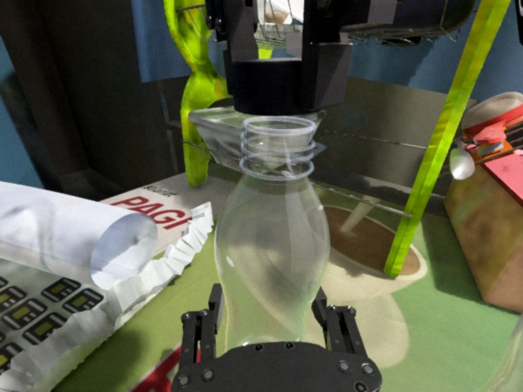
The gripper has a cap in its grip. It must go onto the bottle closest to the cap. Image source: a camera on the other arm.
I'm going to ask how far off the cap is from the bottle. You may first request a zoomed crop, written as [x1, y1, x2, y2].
[200, 10, 350, 160]
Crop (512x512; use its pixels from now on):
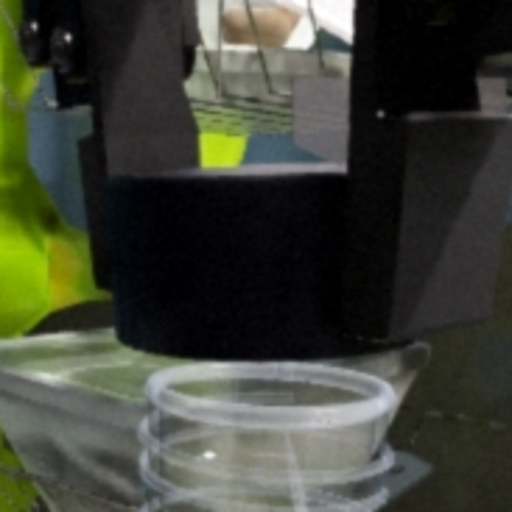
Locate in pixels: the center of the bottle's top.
(268, 380)
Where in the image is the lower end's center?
(271, 328)
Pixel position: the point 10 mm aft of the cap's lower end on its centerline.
(272, 243)
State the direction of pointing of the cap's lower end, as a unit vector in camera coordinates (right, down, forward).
[0.03, 0.86, 0.51]
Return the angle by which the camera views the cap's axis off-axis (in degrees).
80°
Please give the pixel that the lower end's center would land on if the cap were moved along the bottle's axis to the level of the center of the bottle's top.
(268, 381)
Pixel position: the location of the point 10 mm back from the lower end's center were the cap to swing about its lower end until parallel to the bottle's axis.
(276, 243)
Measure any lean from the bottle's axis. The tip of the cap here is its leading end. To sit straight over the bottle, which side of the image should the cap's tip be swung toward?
Left
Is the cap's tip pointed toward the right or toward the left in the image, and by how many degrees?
Toward the right, 3°
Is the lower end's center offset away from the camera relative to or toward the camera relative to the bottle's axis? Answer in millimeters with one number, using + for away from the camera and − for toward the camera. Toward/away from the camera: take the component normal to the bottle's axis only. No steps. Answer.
-0.3
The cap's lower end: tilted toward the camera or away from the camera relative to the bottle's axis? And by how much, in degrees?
Away, 3°
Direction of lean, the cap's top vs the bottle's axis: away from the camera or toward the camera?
Toward
